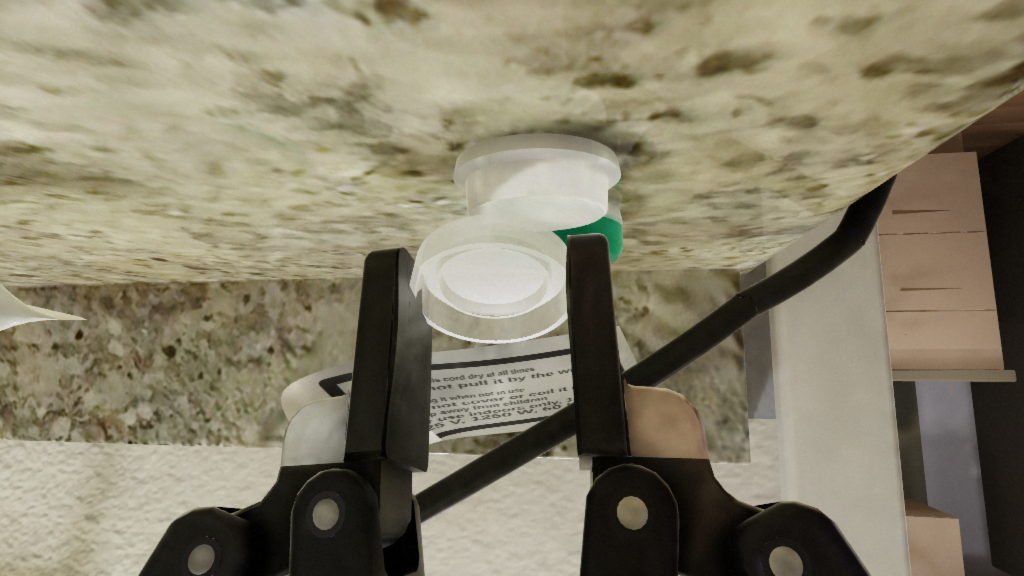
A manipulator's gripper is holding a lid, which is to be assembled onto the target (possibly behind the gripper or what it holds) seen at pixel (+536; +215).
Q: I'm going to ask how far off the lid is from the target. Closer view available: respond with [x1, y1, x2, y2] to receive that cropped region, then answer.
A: [300, 90, 680, 470]
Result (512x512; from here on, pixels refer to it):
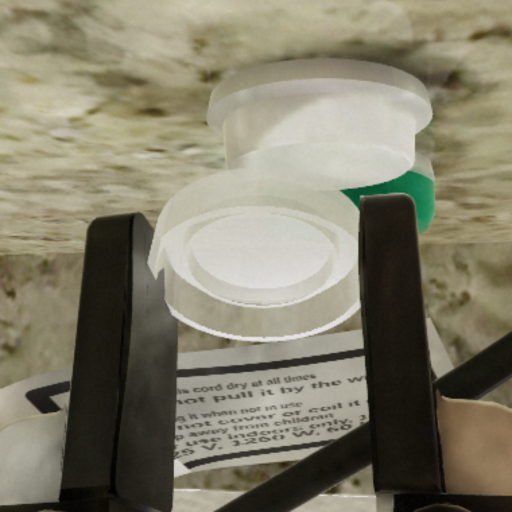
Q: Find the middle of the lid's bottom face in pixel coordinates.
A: [261, 242]
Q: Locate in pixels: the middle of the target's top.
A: [319, 169]
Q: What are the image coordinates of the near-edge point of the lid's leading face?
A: [258, 166]
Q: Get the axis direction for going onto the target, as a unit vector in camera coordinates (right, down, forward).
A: [0.01, -0.99, 0.15]
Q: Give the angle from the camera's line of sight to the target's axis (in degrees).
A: 73.8°
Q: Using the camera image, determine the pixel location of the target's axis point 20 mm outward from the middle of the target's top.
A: [319, 308]
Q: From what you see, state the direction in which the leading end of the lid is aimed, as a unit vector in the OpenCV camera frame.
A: [0.01, -0.81, 0.59]
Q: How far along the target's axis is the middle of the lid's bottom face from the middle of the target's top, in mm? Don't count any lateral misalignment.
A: 10.0 mm
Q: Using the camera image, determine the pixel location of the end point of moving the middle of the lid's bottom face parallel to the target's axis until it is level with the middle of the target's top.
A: [262, 175]
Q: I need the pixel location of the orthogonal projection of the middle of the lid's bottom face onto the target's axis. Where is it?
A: [319, 237]
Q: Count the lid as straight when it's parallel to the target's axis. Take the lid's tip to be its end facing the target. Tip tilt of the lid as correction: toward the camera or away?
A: As correction, the tip should be tilted 27.7° toward the camera.
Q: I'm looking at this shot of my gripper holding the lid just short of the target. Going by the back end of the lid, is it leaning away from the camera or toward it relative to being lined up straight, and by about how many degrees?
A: Toward the camera, 27.7°
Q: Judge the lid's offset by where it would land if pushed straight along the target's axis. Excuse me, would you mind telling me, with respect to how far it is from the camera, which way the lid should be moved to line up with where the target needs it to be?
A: Nearer the camera
